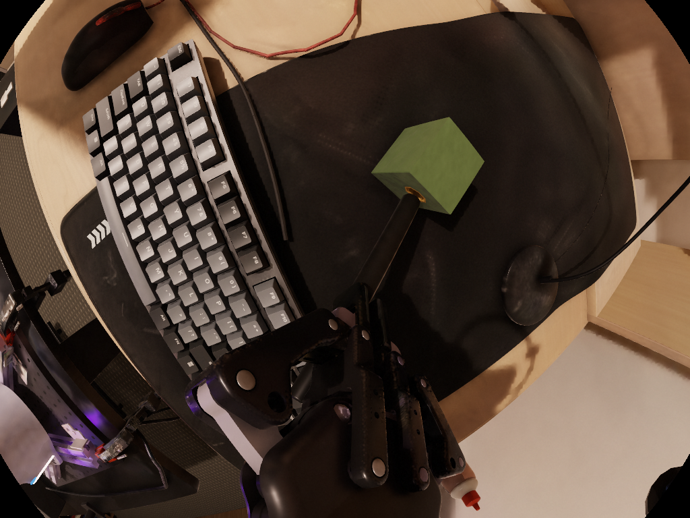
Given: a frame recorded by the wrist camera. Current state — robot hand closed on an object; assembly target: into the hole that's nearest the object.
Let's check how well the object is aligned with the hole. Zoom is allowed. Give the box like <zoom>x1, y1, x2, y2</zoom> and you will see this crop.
<zoom>350, 140, 450, 240</zoom>
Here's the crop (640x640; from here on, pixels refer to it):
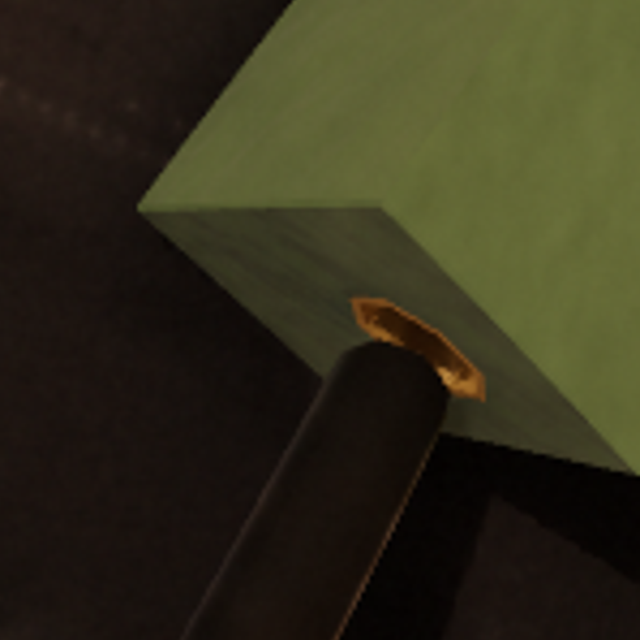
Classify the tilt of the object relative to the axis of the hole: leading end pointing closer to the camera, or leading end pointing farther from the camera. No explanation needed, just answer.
farther
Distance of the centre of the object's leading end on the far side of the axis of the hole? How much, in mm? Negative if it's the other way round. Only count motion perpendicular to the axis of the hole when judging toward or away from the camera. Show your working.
Leading end at (397, 379), hole at (418, 348)
Gap along the axis ≈ 3.7 mm
Pushed straight in, it lands at (414, 355)
Its miss has a component of 7.5 px farther from the camera
Scale that way ≈ 2.43 px/mm
Offset = 7.5 / 2.43 = 3.1 mm
Answer: 3.1
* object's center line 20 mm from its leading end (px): (335, 498)
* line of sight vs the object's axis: 49°
